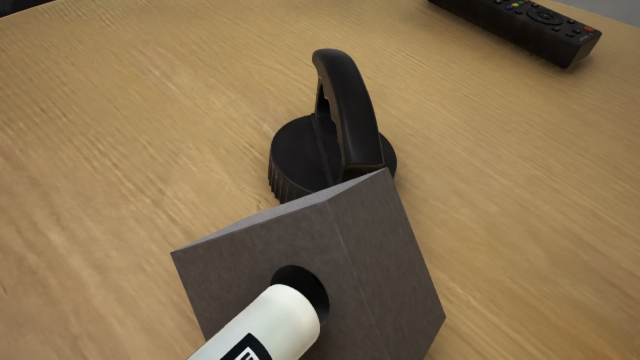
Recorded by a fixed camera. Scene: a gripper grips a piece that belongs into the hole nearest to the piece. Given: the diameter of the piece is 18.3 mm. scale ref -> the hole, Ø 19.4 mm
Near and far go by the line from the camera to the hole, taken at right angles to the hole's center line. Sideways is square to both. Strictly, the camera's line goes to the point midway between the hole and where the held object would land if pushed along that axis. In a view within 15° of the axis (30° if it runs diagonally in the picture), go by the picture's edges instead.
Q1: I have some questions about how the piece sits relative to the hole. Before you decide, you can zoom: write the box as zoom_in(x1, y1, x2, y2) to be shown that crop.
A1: zoom_in(230, 190, 400, 360)
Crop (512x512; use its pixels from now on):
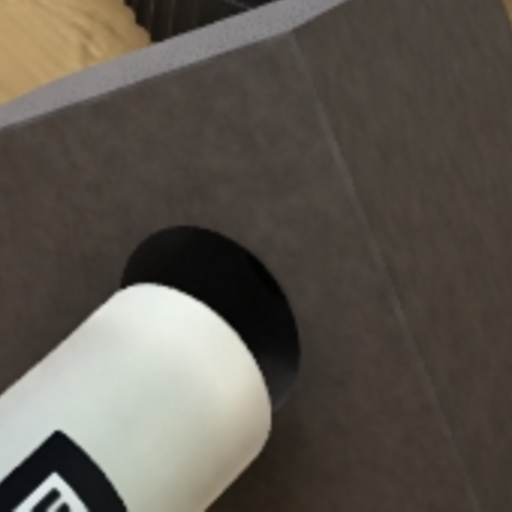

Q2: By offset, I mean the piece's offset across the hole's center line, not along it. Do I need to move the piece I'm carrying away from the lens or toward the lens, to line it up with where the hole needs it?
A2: I need to move it away from the lens.

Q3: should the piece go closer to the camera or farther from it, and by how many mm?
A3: farther from the camera, 0.9 mm

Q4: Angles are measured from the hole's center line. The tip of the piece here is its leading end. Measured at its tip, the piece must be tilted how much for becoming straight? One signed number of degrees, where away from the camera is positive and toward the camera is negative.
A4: +9°

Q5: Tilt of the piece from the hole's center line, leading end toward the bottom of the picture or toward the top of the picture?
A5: Up
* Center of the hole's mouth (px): [206, 325]
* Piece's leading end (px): [185, 373]
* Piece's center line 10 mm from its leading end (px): [113, 444]
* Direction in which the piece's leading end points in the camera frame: [0.54, -0.35, 0.77]
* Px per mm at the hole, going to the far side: 8.2
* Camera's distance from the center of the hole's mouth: 13.1 cm
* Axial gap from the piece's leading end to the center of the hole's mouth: 6.9 mm
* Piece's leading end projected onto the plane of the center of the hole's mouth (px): [226, 338]
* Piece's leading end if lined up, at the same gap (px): [164, 360]
